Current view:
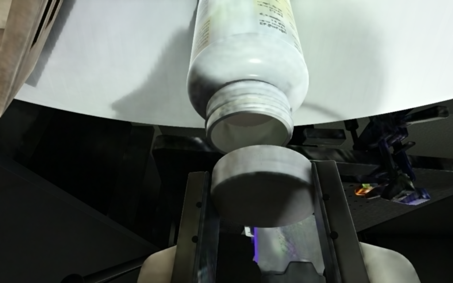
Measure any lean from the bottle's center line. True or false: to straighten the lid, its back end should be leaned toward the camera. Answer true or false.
false

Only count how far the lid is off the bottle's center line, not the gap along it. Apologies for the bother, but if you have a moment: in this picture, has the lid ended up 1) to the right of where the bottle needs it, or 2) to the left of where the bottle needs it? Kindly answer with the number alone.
1

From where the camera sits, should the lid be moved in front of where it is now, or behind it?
in front

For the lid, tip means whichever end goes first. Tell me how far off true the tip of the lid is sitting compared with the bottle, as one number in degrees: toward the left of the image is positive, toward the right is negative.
-2.2°

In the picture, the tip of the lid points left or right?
right

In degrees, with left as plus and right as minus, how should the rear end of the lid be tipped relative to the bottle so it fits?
-2.2°
